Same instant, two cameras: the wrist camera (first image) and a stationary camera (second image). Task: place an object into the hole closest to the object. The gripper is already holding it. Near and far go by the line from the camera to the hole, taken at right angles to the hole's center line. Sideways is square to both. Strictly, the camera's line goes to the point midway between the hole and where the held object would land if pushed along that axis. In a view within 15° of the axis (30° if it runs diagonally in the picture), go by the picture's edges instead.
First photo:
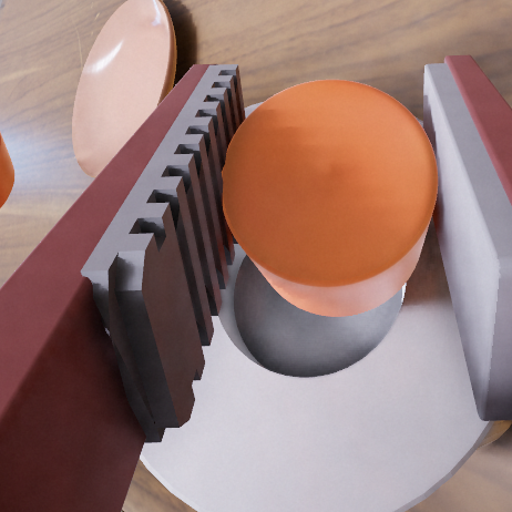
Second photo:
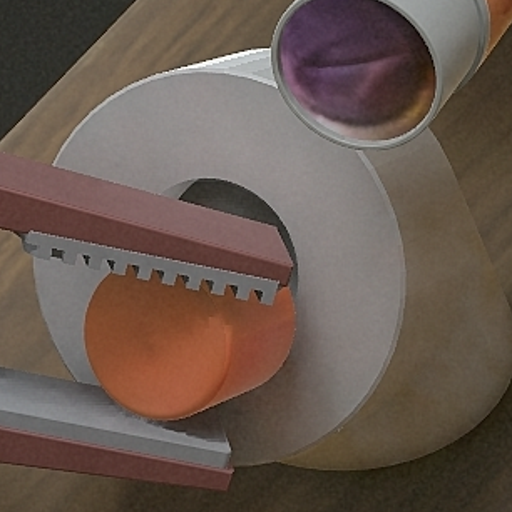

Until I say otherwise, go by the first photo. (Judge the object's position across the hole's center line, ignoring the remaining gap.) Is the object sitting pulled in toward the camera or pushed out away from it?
Pushed out away from the camera, 4 mm.
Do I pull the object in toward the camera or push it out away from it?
Pull it in toward the camera, 4 mm.
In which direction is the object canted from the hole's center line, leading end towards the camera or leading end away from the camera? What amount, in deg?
3° away
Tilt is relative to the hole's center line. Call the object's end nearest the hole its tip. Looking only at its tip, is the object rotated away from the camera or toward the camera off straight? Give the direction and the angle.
Away from the camera, 3°
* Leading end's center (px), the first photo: [338, 226]
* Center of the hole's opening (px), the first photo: [309, 269]
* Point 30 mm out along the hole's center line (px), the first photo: [282, 201]
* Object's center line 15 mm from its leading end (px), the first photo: [332, 195]
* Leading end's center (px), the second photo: [221, 313]
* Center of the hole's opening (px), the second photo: [211, 269]
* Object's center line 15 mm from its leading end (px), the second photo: [180, 330]
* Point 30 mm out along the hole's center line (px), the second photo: [136, 302]
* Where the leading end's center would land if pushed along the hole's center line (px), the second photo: [232, 308]
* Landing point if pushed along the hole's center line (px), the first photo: [339, 235]
